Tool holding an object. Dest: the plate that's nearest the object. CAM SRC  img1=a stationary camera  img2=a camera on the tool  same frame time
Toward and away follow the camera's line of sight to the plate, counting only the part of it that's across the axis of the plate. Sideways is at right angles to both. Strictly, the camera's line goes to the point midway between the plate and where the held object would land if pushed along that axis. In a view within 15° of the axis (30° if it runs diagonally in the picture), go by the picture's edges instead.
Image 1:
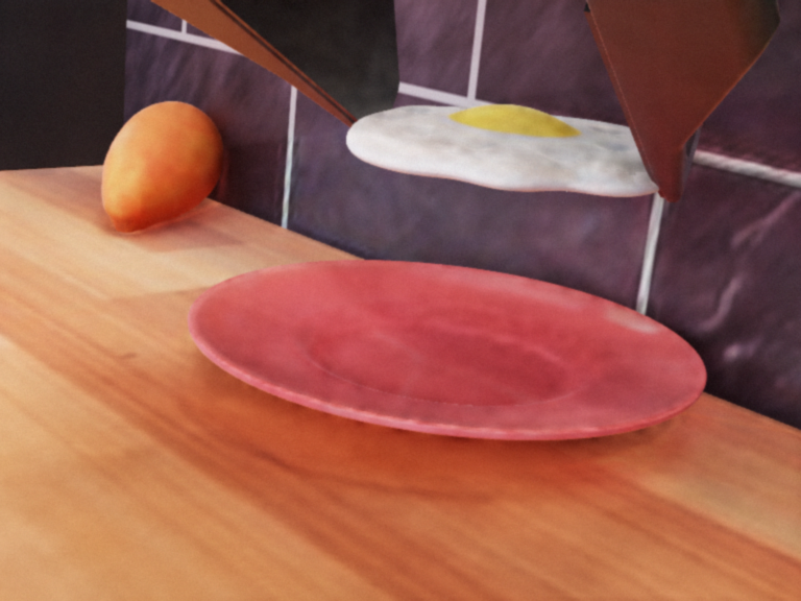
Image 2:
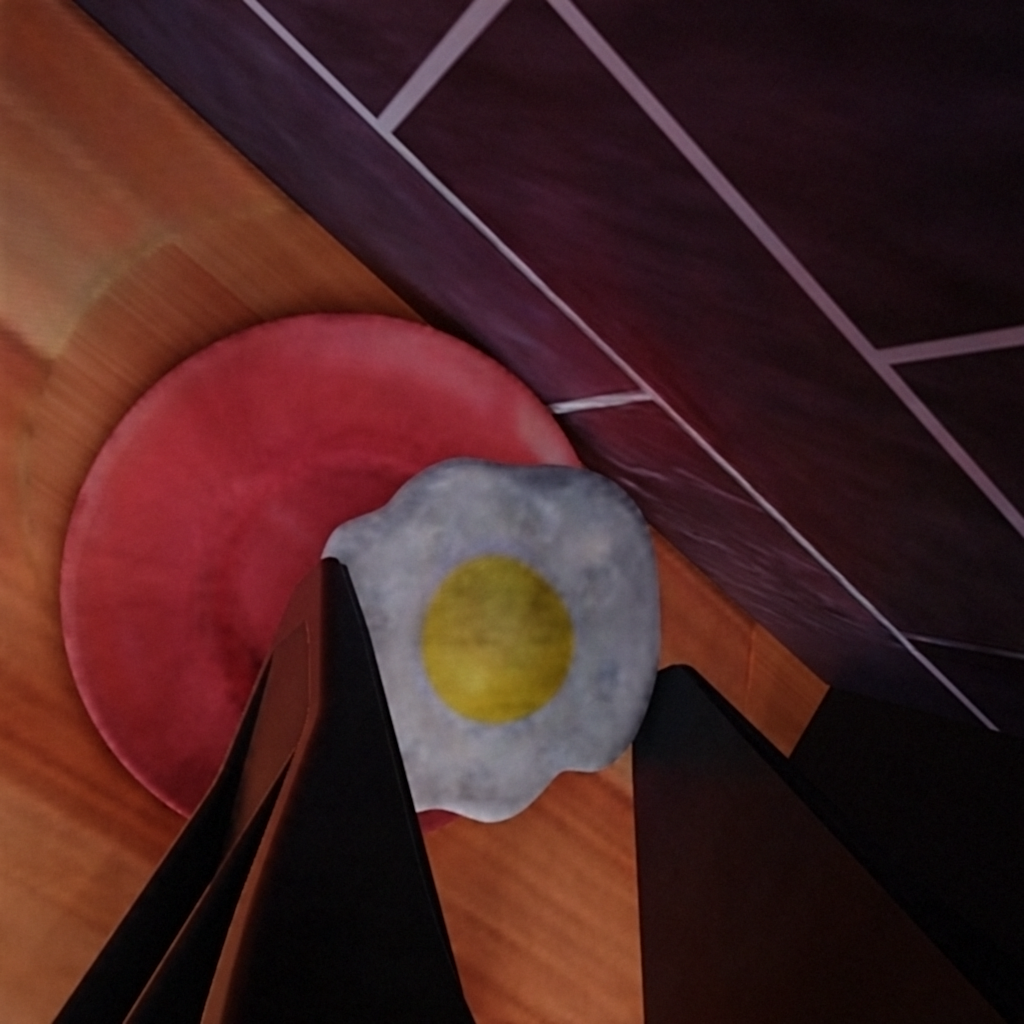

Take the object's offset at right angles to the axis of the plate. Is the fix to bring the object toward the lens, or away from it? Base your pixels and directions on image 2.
Toward the lens, 8.4 mm.
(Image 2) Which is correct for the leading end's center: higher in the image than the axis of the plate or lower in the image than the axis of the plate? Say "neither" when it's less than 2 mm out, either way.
neither
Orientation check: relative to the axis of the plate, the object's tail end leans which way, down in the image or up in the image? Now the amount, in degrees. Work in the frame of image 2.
1° down
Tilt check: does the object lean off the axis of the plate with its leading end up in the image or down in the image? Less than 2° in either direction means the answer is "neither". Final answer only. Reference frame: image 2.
neither
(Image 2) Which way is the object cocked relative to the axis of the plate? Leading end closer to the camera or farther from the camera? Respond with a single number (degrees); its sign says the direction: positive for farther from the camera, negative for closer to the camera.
0
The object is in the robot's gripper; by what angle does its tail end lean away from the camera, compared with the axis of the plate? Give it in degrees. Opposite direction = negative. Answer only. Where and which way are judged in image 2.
0
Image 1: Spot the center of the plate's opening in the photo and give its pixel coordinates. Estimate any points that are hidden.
[450, 333]
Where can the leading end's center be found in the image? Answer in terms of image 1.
[511, 162]
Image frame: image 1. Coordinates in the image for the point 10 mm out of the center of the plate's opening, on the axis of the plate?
[456, 282]
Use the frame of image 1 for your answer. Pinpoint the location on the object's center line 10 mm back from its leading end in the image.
[518, 106]
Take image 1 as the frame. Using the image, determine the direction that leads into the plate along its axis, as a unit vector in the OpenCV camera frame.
[-0.10, 0.95, 0.29]
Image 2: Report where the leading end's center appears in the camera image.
[484, 634]
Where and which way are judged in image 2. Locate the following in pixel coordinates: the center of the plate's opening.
[369, 589]
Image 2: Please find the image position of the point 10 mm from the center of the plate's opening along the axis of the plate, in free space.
[386, 595]
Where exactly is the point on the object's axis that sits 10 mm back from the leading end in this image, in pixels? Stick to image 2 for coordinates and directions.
[512, 646]
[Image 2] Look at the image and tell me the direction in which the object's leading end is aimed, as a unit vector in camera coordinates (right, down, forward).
[-0.41, -0.05, 0.91]
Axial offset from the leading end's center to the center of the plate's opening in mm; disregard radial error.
34.1 mm
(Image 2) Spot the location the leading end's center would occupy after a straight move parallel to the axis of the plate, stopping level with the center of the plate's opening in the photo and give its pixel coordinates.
[410, 606]
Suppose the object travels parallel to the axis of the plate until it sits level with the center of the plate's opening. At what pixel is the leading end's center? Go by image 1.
[488, 344]
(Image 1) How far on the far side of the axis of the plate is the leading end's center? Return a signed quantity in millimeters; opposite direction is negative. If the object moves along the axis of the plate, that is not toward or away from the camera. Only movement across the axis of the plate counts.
-4.1
